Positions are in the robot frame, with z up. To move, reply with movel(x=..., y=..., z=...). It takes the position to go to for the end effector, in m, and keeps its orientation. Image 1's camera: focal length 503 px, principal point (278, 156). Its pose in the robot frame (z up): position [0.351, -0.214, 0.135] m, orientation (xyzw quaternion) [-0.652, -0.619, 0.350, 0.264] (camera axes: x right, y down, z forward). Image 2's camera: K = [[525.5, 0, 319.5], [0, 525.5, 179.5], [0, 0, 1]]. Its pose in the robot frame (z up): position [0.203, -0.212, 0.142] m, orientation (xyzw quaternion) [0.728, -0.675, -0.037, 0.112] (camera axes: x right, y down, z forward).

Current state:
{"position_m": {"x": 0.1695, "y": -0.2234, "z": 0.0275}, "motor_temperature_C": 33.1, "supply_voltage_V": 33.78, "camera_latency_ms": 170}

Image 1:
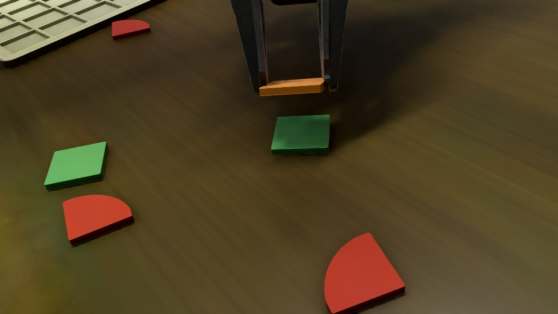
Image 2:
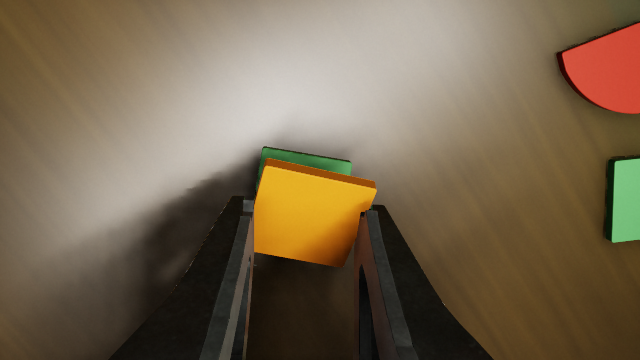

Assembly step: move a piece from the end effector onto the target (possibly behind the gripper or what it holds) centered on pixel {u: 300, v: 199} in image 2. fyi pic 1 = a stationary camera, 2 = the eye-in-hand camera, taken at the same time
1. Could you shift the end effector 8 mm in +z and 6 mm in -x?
movel(x=0.1635, y=-0.2234, z=0.0355)

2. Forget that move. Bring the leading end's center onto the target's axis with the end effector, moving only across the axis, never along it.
movel(x=0.1665, y=-0.2235, z=0.0275)
